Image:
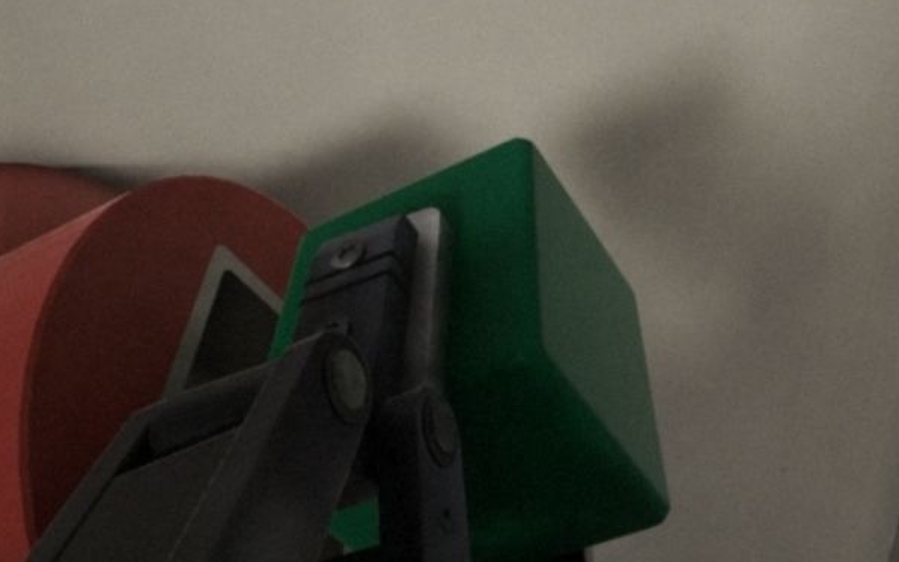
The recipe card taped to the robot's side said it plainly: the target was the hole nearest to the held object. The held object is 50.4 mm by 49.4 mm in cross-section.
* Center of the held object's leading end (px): (352, 407)
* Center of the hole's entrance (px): (276, 438)
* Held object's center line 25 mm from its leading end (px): (469, 362)
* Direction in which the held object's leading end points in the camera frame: [-0.88, 0.41, 0.24]
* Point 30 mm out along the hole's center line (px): (404, 388)
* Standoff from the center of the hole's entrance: 21.3 mm
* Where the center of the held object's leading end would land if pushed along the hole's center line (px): (260, 443)

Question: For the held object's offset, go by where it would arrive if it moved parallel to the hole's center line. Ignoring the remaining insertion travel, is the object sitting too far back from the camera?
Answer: No.

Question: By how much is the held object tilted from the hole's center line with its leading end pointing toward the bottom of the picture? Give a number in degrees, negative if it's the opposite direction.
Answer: 0

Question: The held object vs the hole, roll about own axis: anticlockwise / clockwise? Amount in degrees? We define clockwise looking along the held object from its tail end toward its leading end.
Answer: 1° clockwise
